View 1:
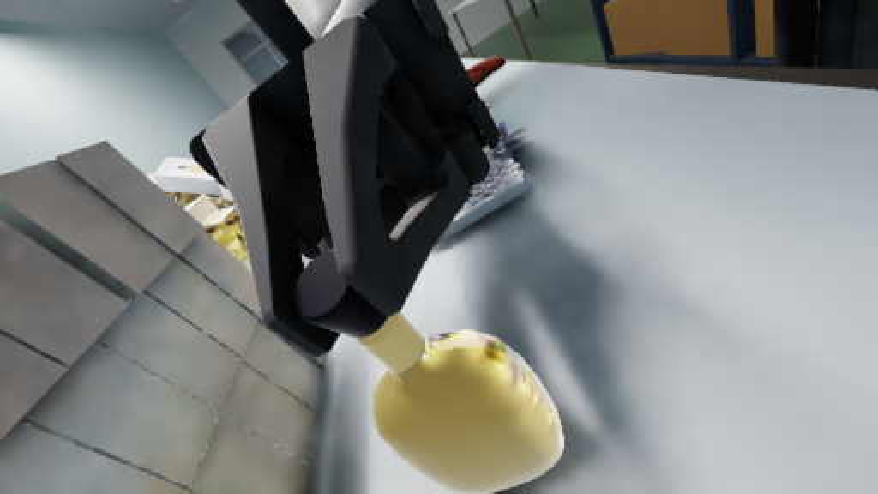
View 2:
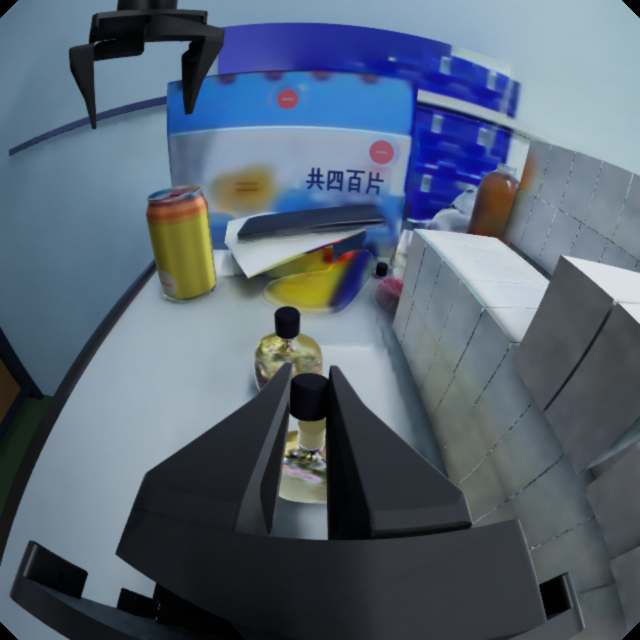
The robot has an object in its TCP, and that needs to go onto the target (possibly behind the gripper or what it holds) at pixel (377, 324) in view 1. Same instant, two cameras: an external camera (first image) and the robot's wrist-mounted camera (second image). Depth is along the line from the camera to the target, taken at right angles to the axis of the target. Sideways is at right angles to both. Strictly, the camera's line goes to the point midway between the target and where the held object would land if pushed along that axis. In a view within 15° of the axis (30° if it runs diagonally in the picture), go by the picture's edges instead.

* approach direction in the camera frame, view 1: [0.50, 0.71, 0.50]
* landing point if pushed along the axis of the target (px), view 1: x=383, y=322
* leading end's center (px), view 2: x=308, y=412
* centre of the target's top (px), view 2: x=312, y=422

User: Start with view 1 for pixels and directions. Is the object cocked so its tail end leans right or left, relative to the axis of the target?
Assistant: left

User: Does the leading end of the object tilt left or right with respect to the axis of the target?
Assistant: right
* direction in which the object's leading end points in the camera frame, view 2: [-0.07, 0.97, 0.22]
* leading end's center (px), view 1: x=366, y=304
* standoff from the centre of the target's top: 7 mm
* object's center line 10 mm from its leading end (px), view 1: x=335, y=289
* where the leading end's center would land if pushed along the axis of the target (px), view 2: x=308, y=421
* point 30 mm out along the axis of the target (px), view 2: x=315, y=373

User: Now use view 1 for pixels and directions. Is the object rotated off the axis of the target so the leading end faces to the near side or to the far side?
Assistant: far side

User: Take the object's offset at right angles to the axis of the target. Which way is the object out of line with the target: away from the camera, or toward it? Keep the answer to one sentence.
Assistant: It is out of line toward the camera.

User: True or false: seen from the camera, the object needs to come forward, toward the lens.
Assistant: False
